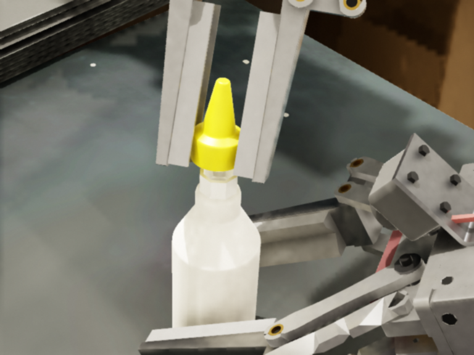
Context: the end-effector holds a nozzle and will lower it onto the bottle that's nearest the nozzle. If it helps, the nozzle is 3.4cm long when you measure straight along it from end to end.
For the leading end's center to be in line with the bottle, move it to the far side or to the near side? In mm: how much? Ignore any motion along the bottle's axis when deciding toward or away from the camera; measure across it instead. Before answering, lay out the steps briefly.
Leading end at [216, 158], bottle at [219, 170]
Gap along the axis ≈ 3.7 mm
Pushed straight on, it lands at [215, 165]
Its miss has a component of 4.6 px to the far side
Scale that way ≈ 1.67 px/mm
Offset = 4.6 / 1.67 = 2.8 mm
=> Near side, 2.8 mm

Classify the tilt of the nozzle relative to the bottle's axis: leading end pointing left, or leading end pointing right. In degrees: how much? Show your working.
Leading end at [216, 158]
30 mm back along its center line: [222, 89]
If it were straight, that would be at [218, 94]
The difference has a component of 3.9 px right
At about 2.74 px/mm, that's 3.9 / 2.74 = 1.4 mm
Its tail end leans asin(1.4 / 30) = 3° that way, so its leading end points left
=> Left, 3°

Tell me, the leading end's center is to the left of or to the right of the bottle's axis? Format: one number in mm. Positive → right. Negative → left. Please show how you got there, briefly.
Leading end at [216, 158], bottle at [219, 170]
Gap along the axis ≈ 3.7 mm
Pushed straight on, it lands at [215, 165]
Its miss has a component of 3.3 px left
Scale that way ≈ 2.61 px/mm
Offset = 3.3 / 2.61 = 1.3 mm
=> -1.3

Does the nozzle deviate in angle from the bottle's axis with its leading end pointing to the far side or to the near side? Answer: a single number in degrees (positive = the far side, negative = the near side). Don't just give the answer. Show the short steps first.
If it were straight, the nozzle would be seen about 51° from end-on
It's seen about 57° from end-on
Its tail end leans 57 - 51 = 6° to the far side, so its leading end points to the near side
=> -6
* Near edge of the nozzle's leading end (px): [215, 172]
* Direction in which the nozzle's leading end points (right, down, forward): [-0.09, 0.83, 0.55]
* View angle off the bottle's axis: 50°
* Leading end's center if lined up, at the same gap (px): [219, 162]
